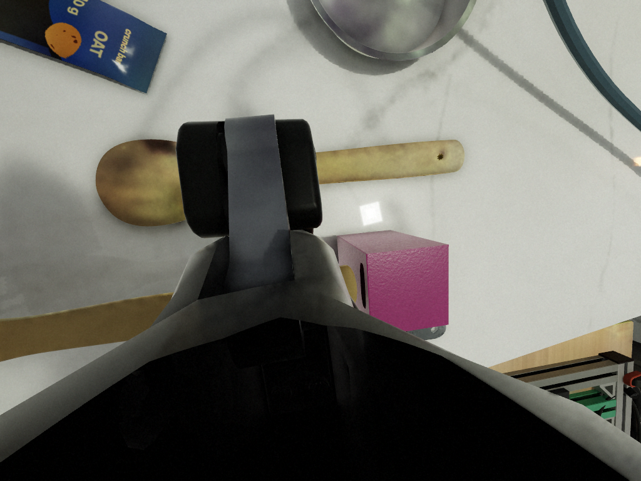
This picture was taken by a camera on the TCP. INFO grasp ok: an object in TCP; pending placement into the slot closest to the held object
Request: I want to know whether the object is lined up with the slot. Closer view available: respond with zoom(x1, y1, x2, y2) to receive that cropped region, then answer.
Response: zoom(310, 230, 410, 330)
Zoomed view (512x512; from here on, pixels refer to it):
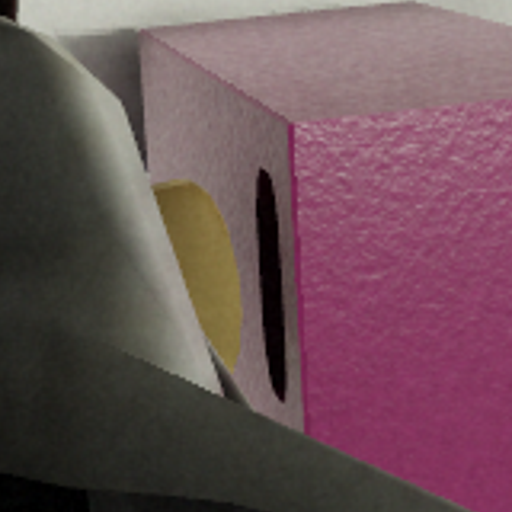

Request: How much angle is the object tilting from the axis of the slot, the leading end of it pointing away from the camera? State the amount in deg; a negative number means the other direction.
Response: -1.8

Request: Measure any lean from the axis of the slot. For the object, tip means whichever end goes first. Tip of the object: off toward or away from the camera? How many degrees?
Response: Toward, 1.8°

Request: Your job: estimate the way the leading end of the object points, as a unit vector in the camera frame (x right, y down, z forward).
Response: [0.99, -0.13, 0.09]

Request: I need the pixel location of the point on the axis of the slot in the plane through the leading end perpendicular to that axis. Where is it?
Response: [228, 290]

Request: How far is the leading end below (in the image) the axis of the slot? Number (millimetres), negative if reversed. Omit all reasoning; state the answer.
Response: -0.7

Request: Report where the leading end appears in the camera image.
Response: [234, 284]

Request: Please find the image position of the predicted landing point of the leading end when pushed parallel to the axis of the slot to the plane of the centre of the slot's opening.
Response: [277, 278]

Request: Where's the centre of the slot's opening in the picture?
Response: [270, 285]
